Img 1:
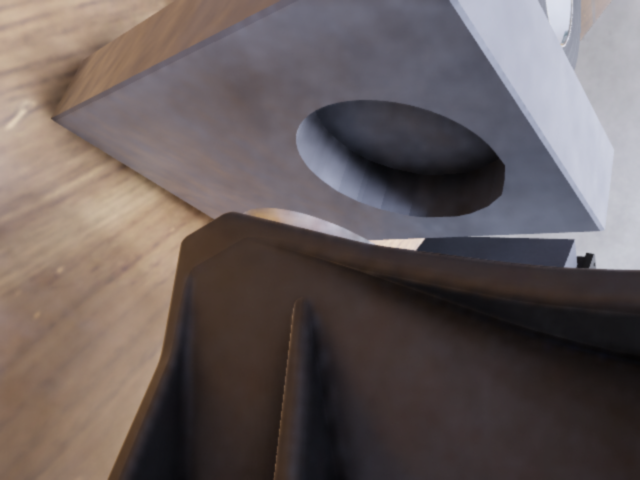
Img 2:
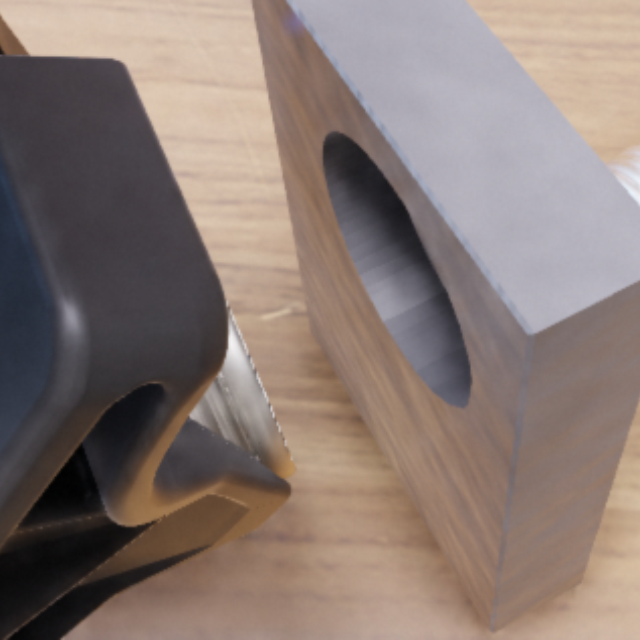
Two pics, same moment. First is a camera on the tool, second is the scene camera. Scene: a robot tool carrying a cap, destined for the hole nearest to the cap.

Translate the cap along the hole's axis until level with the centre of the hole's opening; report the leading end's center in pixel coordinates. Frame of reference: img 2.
[383, 281]
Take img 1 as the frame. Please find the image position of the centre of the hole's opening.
[396, 168]
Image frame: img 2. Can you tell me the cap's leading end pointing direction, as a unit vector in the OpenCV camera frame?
[0.92, -0.38, 0.11]
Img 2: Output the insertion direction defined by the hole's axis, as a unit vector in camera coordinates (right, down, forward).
[0.88, -0.42, 0.22]
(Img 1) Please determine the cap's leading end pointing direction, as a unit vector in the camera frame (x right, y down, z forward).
[0.39, -0.85, 0.35]
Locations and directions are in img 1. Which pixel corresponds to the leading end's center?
[330, 262]
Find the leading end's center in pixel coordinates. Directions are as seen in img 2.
[246, 348]
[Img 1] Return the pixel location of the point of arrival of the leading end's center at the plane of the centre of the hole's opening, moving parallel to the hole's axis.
[360, 164]
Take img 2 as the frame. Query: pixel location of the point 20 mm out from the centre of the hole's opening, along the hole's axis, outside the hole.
[270, 330]
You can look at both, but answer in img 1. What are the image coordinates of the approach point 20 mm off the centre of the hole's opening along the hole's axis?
[372, 254]
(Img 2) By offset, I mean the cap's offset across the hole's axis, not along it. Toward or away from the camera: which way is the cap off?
Away from the camera
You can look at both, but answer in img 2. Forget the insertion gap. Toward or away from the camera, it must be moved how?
Toward the camera
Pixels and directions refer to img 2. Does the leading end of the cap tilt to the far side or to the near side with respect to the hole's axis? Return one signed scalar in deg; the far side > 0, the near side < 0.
-6.2
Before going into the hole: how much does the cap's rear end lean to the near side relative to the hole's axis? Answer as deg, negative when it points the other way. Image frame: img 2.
-6.2
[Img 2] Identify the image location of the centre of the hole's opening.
[392, 271]
